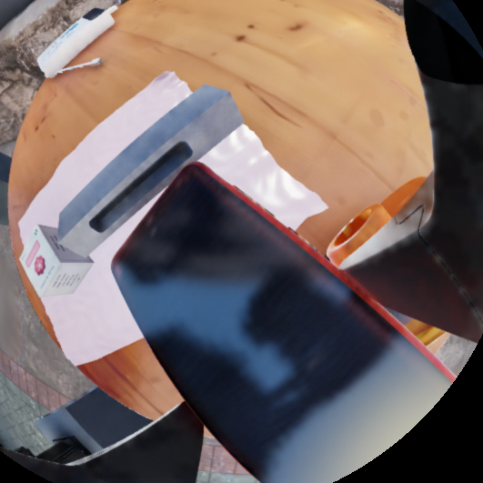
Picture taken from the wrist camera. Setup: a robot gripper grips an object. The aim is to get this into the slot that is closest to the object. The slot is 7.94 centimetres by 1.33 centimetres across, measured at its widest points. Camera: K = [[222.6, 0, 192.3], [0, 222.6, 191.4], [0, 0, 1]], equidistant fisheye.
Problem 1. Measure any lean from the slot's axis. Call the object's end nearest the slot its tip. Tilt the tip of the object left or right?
Right

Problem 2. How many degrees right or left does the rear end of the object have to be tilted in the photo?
8° left.

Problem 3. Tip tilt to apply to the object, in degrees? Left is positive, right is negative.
-8°

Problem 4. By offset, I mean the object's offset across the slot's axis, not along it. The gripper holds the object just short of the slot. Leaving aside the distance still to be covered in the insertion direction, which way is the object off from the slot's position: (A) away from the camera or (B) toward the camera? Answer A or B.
A

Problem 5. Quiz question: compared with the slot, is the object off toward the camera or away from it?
Away from it

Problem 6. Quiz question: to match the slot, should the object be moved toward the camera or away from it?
Toward it

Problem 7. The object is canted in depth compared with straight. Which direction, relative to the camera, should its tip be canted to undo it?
Away from the camera

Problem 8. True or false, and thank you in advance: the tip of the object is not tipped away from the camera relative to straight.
True

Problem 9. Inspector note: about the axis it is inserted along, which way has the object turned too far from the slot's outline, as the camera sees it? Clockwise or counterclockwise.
counterclockwise

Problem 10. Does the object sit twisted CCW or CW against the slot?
It sits twisted 9° CCW.
